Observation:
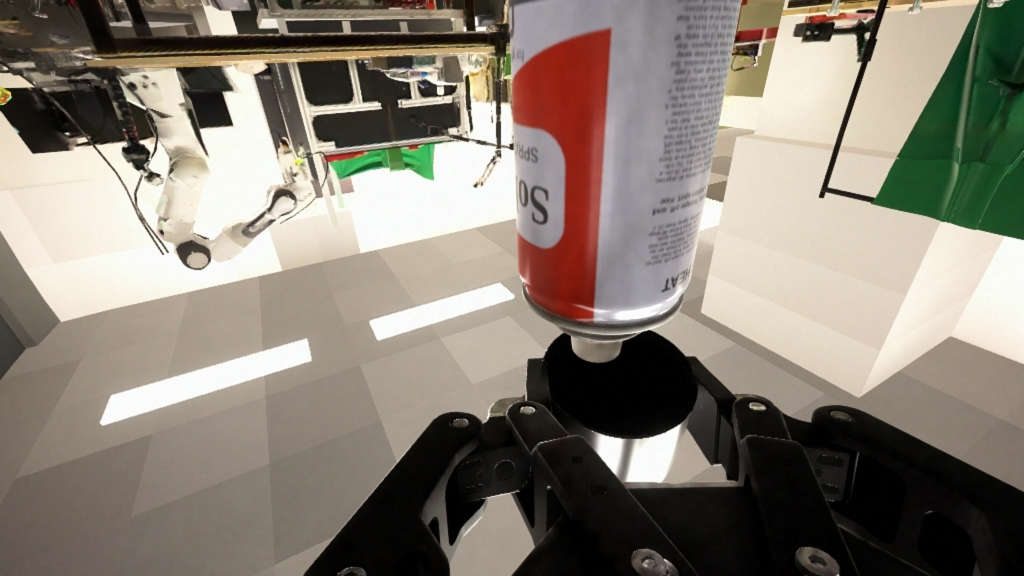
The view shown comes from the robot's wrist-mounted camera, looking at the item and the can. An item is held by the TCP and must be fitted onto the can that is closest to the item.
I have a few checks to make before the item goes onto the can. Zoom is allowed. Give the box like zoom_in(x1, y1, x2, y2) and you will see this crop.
zoom_in(480, 260, 730, 510)
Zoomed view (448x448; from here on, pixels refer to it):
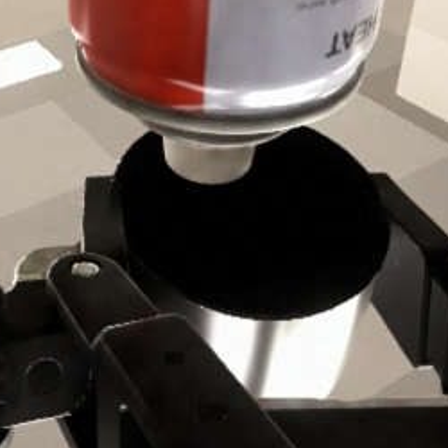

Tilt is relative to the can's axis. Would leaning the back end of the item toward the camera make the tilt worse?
No

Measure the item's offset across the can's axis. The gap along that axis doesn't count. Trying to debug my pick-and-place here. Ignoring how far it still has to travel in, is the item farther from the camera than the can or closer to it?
Closer

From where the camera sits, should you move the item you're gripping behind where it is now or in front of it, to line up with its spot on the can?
Behind

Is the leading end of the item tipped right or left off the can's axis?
Right

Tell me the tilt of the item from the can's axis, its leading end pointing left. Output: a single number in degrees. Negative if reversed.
-2

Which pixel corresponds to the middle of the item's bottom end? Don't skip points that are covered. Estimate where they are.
[245, 198]

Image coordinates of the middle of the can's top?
[207, 159]

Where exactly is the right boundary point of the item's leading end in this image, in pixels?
[390, 219]

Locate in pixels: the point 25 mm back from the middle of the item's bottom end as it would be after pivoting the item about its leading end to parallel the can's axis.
[236, 292]

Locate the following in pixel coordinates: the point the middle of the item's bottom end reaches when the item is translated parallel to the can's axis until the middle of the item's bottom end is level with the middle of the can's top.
[248, 173]

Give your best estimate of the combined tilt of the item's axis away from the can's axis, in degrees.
8°
